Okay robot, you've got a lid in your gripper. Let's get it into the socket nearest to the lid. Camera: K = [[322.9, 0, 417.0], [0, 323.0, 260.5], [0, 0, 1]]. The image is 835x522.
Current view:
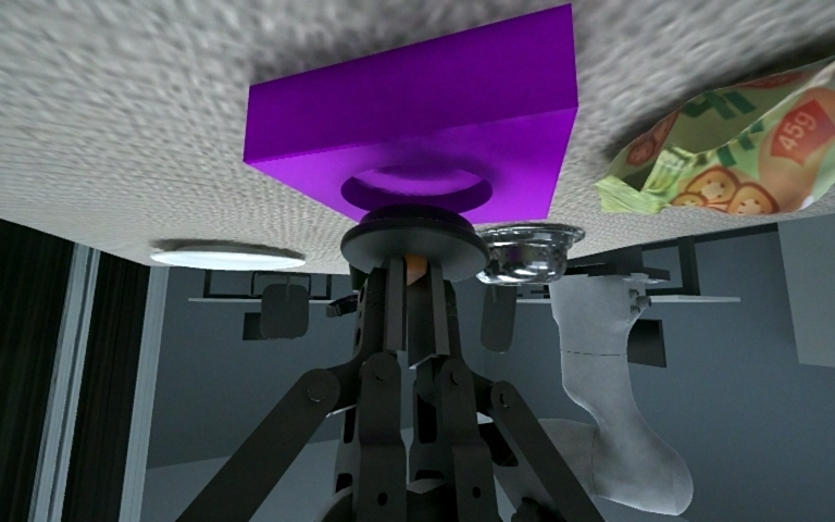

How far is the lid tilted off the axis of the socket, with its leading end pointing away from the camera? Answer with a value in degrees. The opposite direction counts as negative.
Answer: 13
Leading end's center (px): (416, 233)
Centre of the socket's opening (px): (416, 197)
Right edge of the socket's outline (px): (490, 197)
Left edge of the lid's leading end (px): (359, 229)
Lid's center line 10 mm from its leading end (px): (415, 255)
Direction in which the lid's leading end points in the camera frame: [0.07, -0.93, 0.36]
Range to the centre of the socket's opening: 13.8 cm
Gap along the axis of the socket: 0.0155 m
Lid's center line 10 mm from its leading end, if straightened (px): (416, 257)
